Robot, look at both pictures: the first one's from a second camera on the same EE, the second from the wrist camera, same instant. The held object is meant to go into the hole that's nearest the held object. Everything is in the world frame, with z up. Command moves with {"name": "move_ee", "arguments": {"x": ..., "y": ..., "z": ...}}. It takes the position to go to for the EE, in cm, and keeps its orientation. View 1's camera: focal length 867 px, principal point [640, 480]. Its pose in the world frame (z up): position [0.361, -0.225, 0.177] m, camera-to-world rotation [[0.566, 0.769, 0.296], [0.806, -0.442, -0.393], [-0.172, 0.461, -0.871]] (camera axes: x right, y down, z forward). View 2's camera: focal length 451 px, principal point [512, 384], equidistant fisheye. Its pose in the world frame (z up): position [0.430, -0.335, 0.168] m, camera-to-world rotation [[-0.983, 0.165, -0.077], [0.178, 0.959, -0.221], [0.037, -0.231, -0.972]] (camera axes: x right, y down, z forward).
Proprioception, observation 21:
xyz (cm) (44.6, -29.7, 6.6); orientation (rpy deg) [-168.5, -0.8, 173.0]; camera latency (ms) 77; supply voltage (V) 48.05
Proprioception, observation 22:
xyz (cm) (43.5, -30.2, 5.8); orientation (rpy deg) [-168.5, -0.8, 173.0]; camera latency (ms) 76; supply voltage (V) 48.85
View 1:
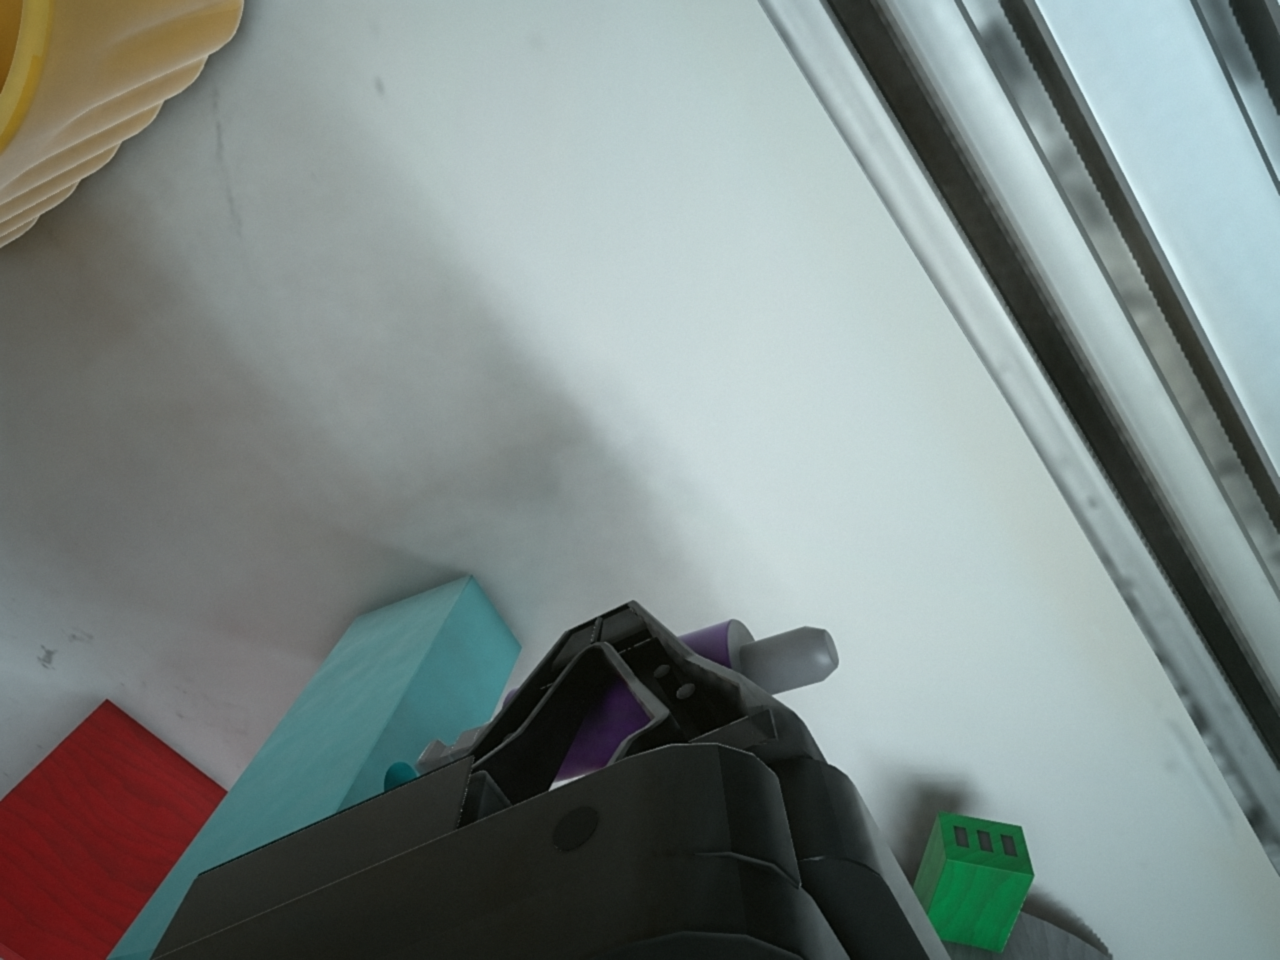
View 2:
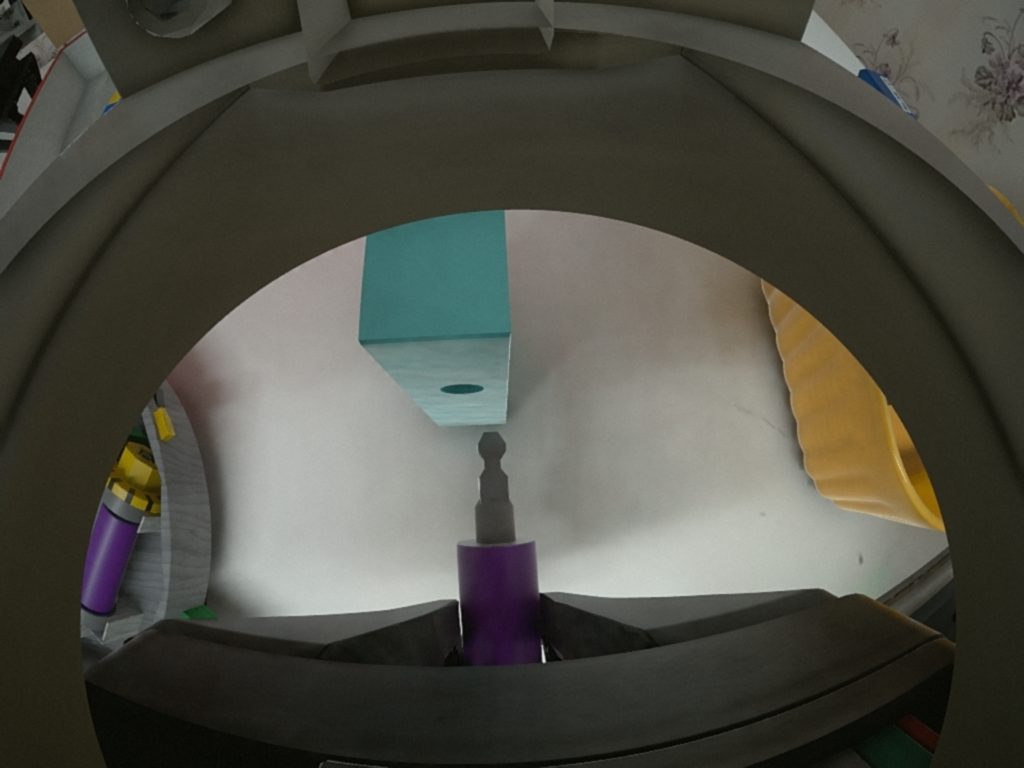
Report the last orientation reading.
[-168.5, -0.8, 173.0]

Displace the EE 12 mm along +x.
{"name": "move_ee", "arguments": {"x": 44.7, "y": -30.2, "z": 5.8}}
